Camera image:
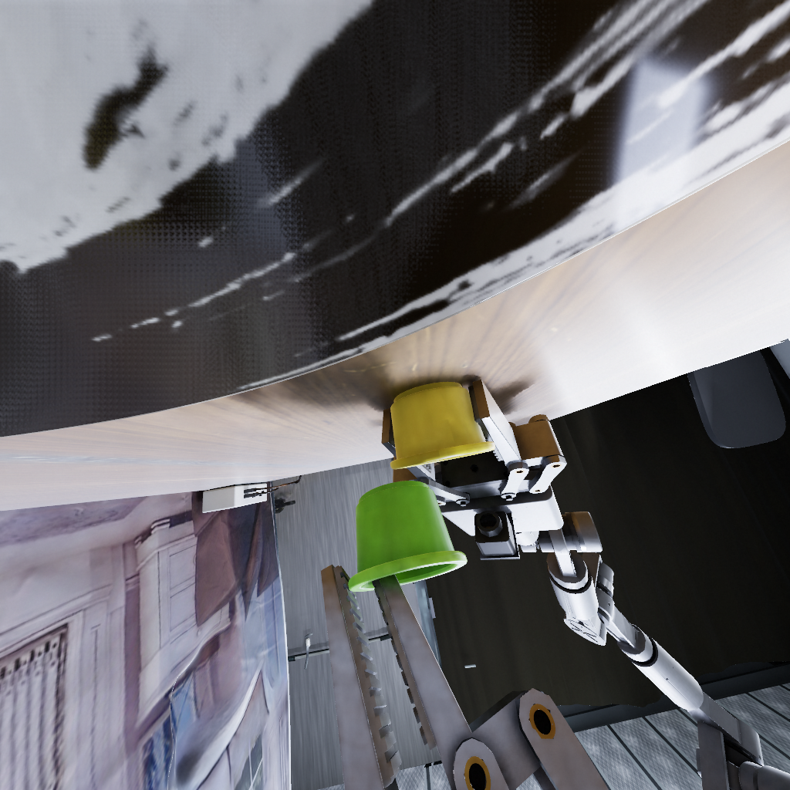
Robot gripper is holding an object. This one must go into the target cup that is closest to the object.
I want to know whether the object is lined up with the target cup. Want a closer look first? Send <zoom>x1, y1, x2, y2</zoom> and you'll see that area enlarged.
<zoom>160, 290, 540, 670</zoom>
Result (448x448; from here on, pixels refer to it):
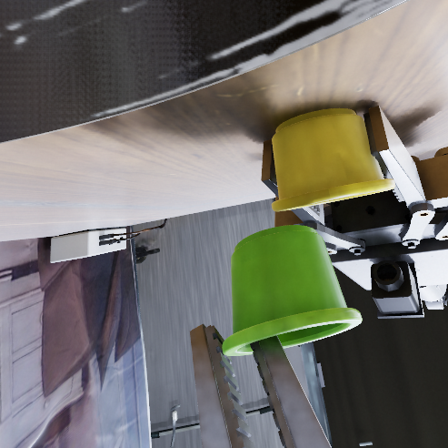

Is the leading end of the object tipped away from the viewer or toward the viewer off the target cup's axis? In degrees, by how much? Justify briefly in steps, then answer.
If it were straight, the object would be seen about 95° from end-on
It's seen about 71° from end-on
Its back end leans 95 - 71 = 24° toward the viewer, so its leading end points away from the viewer
Answer: away, 24 deg
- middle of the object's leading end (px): (276, 243)
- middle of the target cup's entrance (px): (333, 200)
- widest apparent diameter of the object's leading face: 85 px
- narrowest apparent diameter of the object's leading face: 30 px
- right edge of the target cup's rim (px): (383, 190)
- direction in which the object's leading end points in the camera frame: [-0.18, -0.74, 0.65]
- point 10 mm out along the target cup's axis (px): (338, 223)
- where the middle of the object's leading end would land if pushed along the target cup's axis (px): (271, 212)
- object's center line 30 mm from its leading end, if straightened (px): (290, 322)
